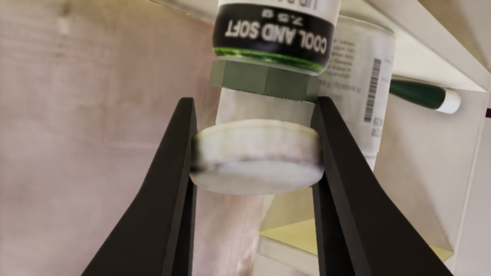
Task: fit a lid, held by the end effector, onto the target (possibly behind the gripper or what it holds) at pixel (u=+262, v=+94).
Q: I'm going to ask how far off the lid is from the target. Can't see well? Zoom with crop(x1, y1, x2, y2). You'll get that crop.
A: crop(140, 40, 350, 250)
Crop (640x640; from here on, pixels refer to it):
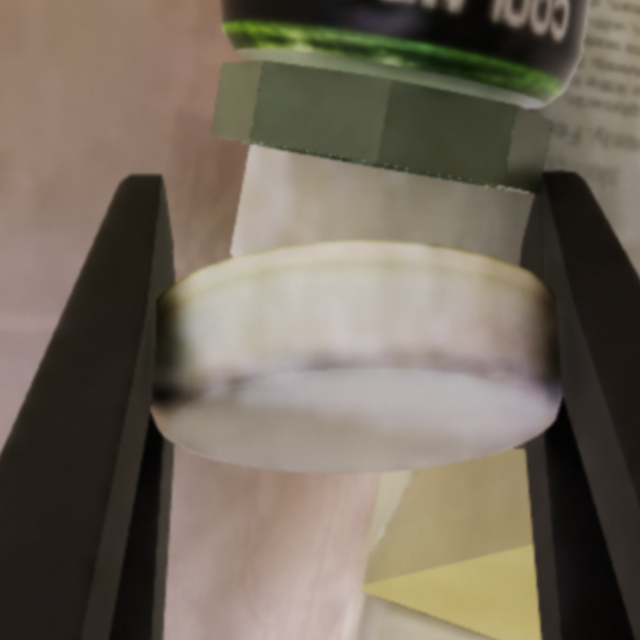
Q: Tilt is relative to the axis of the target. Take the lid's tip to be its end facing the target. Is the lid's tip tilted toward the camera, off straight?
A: No.
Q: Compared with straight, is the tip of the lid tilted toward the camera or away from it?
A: The tip is tilted 26° away from the camera.
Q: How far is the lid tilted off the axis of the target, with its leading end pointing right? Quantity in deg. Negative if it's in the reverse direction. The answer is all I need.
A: -11
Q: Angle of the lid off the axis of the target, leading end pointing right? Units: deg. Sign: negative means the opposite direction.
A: -11
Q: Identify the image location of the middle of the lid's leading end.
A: [353, 317]
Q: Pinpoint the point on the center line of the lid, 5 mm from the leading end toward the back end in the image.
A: [354, 376]
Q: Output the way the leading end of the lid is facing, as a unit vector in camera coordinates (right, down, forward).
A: [-0.02, -0.93, 0.36]
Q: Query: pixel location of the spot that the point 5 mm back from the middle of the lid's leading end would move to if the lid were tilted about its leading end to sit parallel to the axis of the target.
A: [342, 377]
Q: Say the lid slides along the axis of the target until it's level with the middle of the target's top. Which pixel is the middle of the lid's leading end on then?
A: [380, 165]
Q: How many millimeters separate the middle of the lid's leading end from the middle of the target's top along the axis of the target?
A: 12.4 mm
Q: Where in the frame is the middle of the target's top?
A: [374, 165]
